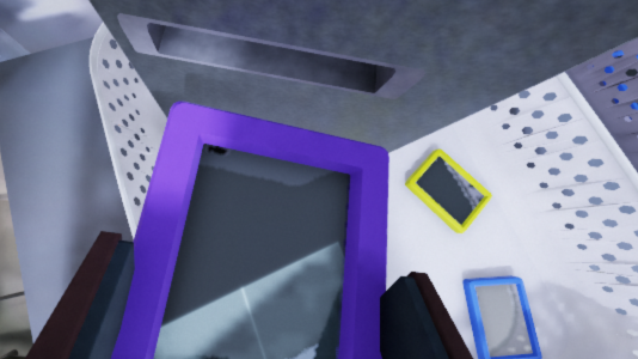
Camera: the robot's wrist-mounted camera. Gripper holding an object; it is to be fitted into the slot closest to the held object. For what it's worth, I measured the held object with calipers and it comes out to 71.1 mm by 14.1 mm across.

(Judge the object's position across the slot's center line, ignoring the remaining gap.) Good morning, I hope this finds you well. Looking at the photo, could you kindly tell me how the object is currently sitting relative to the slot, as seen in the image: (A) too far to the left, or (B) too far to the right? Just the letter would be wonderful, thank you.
B
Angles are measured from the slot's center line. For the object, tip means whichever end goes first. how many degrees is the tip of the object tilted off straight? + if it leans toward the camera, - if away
-3°
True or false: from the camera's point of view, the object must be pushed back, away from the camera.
False
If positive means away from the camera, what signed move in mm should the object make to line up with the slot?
-12 mm
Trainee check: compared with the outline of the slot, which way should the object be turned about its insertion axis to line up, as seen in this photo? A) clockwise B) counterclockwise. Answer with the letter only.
B
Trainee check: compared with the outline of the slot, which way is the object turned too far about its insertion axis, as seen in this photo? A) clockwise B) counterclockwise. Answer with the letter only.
A
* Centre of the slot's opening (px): (270, 60)
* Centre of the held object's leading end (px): (282, 129)
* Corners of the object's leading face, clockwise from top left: (173, 95), (392, 146), (368, 156), (176, 113)
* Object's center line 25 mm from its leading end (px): (271, 205)
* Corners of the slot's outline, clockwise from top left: (143, 21), (400, 69), (374, 93), (158, 53)
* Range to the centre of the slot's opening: 9.4 cm
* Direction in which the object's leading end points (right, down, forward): [0.16, -0.94, 0.31]
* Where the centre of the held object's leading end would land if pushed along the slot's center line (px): (289, 82)
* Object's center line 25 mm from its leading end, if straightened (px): (270, 205)
